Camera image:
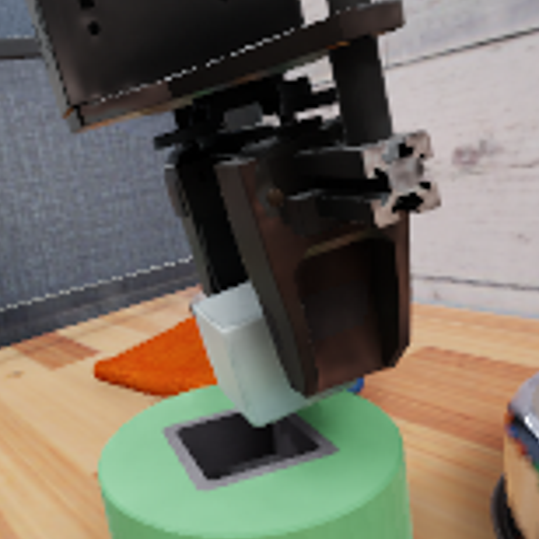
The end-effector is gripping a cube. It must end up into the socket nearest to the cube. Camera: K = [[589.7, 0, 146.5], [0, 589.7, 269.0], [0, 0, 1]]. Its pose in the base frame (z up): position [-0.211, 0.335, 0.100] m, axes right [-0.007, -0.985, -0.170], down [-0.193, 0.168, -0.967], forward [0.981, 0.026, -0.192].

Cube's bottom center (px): [284, 387]
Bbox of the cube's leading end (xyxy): [218, 350, 362, 432]
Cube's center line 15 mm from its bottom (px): [265, 329]
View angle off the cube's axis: 62 degrees
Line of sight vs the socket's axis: 62 degrees
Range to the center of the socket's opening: 14.4 cm
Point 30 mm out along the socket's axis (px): [224, 315]
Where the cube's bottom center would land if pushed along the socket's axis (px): [290, 429]
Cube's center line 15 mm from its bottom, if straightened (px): [276, 325]
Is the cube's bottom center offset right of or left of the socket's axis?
Right
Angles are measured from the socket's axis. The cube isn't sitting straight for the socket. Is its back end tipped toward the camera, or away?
Toward
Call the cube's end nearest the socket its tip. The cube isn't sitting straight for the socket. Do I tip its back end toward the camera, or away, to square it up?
Away
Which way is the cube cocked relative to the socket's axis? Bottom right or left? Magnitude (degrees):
9 degrees right
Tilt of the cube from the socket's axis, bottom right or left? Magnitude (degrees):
9 degrees right
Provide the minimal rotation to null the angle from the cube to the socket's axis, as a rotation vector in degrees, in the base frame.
[10, 2, 0]
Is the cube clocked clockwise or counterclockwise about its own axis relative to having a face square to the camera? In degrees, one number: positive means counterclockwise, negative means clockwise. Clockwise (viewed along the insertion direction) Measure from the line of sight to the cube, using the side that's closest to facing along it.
17
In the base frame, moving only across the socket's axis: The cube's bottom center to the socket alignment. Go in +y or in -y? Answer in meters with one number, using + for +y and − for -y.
0.0113
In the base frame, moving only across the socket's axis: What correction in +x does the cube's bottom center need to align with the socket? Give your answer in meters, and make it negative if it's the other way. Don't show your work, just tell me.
-0.0006
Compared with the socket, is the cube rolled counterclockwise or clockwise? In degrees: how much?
2 degrees clockwise
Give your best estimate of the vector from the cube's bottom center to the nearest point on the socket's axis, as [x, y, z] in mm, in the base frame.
[-0.6, 11.3, 0.0]
